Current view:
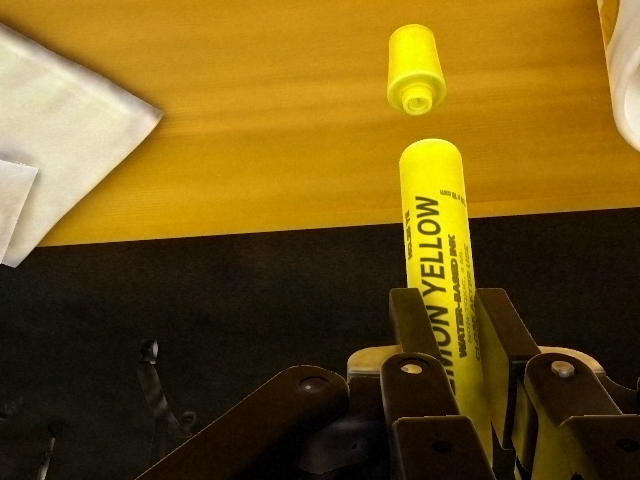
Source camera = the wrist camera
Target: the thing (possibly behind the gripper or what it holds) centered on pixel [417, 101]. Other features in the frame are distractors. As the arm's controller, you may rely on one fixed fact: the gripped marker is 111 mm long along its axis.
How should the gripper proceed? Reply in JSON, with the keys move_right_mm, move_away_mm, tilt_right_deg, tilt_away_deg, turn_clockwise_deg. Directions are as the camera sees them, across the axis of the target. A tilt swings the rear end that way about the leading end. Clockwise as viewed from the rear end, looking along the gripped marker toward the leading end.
{"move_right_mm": -2.0, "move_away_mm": -2.6, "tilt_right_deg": 1, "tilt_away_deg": 0, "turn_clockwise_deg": 0}
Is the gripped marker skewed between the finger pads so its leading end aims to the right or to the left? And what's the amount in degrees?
right, 1°
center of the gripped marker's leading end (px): [429, 157]
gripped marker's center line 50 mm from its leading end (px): [443, 305]
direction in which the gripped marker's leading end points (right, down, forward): [0.02, -0.83, 0.56]
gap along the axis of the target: 21.1 mm
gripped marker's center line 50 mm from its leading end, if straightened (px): [445, 305]
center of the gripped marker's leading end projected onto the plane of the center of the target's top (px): [424, 106]
